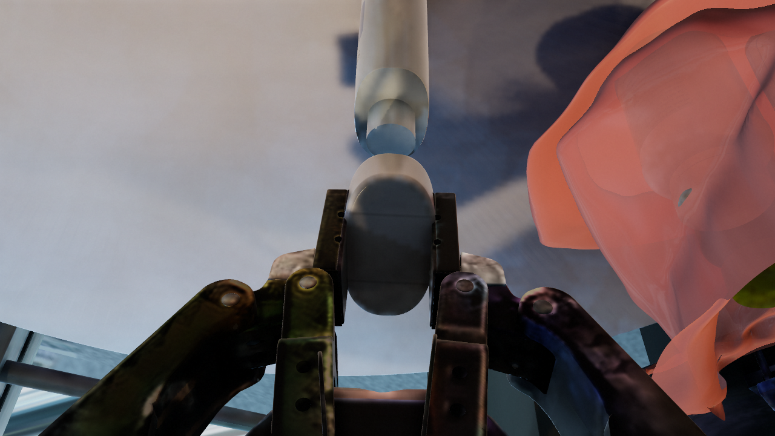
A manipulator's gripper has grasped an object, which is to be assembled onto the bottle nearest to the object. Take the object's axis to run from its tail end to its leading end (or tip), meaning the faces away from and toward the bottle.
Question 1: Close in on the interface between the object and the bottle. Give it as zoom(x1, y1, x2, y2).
zoom(260, 70, 510, 320)
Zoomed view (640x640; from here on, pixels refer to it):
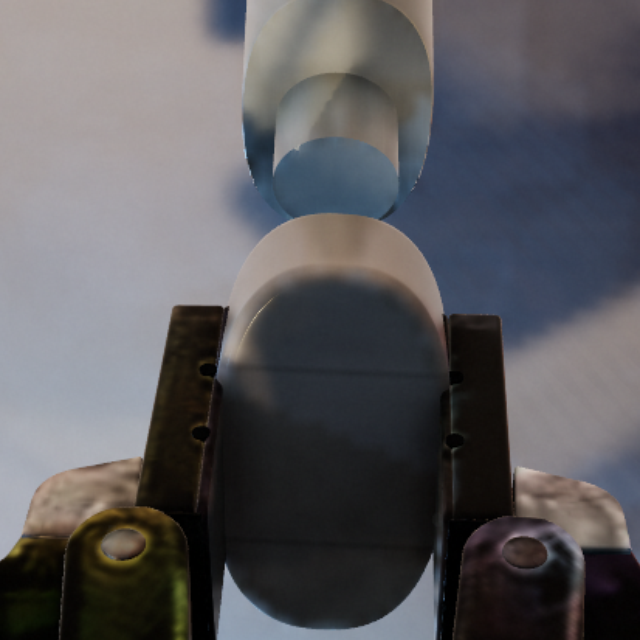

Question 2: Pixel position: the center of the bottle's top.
[335, 185]

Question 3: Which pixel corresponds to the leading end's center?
[332, 389]

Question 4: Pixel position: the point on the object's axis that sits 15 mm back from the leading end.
[330, 439]

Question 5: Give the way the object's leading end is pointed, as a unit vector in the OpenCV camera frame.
[0.02, -0.38, 0.93]

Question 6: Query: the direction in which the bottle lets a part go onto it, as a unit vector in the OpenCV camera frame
[0.03, -0.76, 0.65]

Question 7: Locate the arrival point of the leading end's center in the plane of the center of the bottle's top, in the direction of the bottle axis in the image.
[339, 167]

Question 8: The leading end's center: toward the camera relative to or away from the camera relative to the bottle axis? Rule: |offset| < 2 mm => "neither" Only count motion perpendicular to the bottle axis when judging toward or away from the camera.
Toward

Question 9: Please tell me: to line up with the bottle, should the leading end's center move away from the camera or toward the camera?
Away

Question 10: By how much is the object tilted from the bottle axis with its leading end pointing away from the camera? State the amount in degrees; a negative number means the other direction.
27.4

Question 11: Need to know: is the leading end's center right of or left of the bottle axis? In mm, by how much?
Right, 0.4 mm

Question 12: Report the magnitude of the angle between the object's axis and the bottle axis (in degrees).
27.4°

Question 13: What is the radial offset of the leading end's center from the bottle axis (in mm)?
3.5 mm
